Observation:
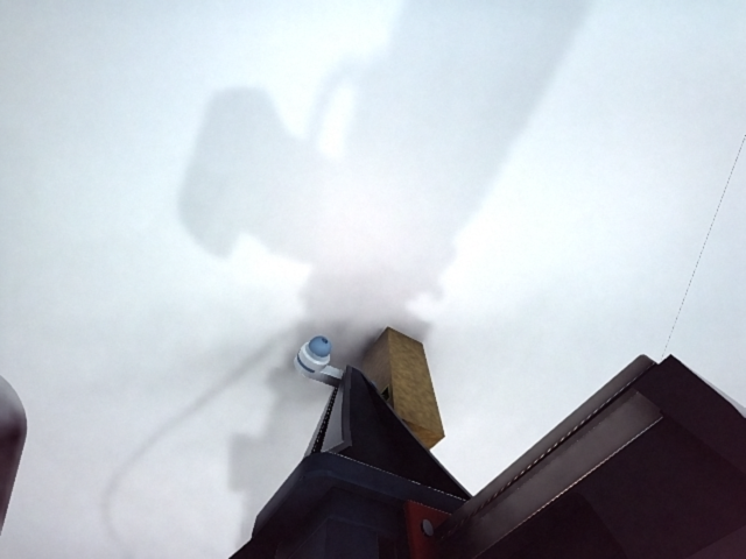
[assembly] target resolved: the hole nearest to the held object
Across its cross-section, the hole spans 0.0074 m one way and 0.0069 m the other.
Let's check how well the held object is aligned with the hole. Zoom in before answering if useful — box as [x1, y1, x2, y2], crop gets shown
[310, 330, 430, 450]
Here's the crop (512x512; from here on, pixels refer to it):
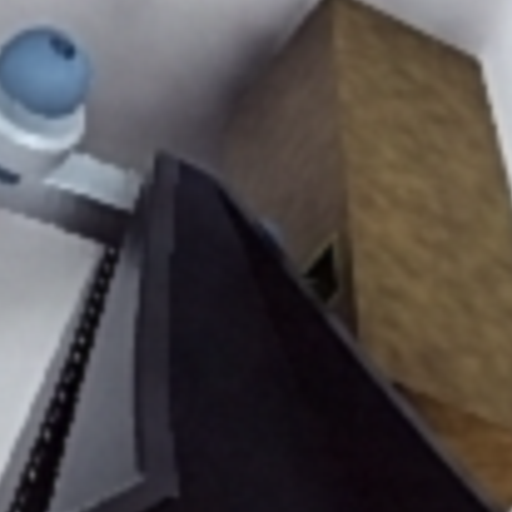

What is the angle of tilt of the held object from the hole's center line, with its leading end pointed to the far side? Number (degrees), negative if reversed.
+3
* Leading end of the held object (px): [269, 264]
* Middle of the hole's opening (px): [319, 283]
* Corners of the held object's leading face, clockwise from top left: [281, 227], [286, 269], [257, 303], [253, 260]
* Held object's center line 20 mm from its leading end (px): [118, 203]
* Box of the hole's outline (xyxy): [302, 239, 337, 328]
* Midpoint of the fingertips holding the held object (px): [186, 205]
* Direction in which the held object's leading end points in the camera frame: [0.84, 0.46, 0.30]
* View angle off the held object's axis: 63°
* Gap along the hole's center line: 5.8 mm
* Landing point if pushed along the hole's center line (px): [311, 282]
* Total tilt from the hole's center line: 3°
